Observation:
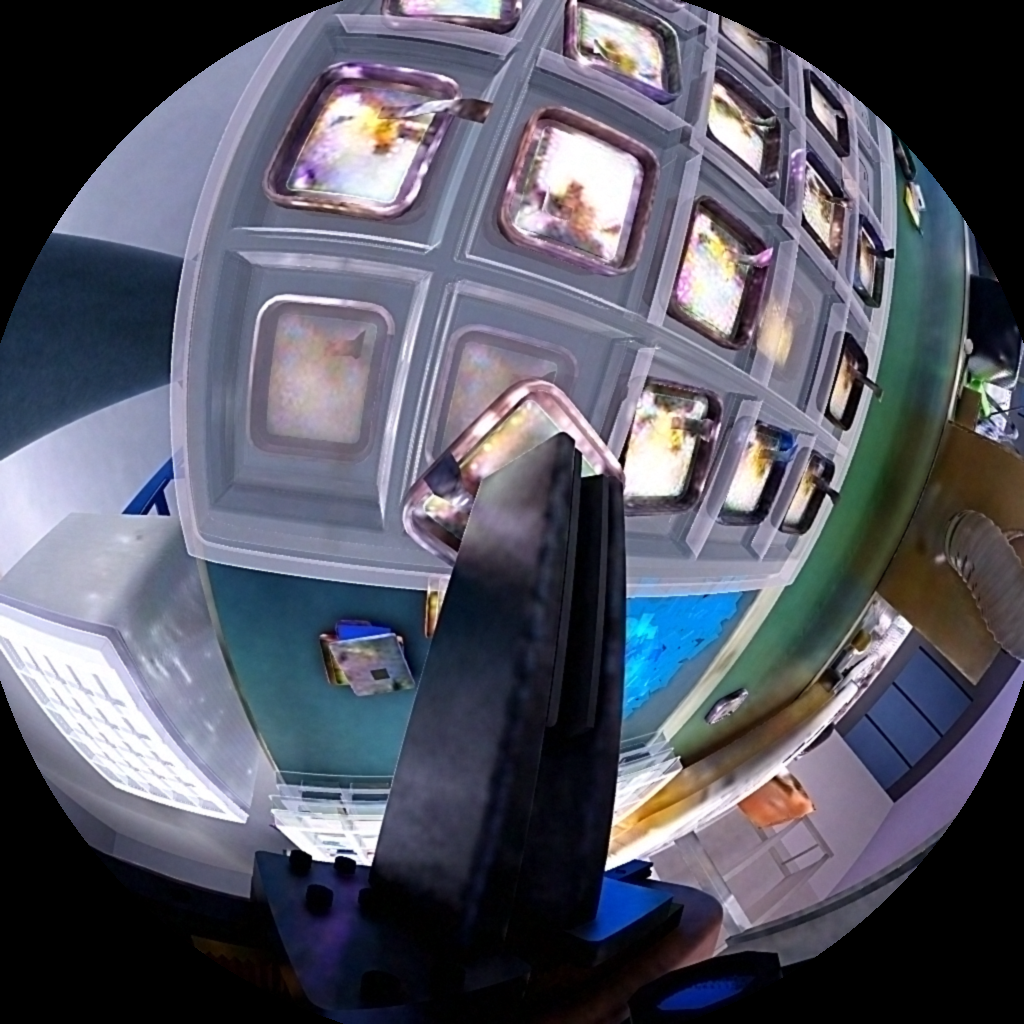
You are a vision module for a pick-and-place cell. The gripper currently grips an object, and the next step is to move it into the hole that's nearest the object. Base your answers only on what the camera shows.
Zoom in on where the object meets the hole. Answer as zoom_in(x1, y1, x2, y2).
zoom_in(240, 160, 800, 720)
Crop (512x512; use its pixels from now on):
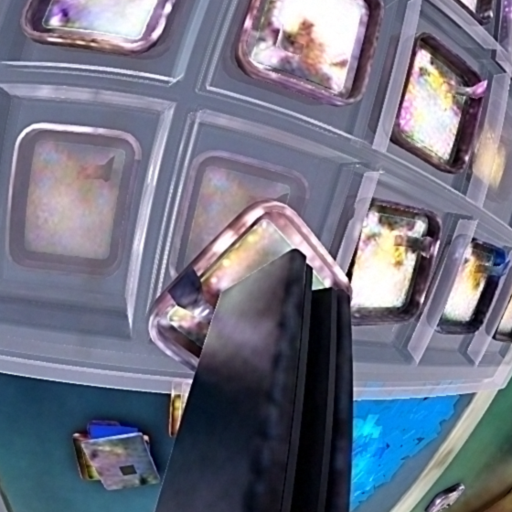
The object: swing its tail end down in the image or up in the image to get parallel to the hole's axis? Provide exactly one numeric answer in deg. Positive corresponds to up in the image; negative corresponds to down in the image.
0
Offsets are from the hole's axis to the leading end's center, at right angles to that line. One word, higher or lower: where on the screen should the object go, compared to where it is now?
higher
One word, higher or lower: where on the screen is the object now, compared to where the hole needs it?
lower
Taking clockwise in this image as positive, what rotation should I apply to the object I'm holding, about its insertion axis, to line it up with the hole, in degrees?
-32°
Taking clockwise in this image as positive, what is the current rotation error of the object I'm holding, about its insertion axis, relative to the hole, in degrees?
+32°
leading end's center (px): (249, 299)
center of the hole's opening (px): (258, 247)
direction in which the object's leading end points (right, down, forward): [-0.28, -0.46, 0.84]
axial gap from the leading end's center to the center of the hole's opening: 5.1 mm
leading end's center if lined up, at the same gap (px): (264, 252)
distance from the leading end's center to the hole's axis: 13.3 mm
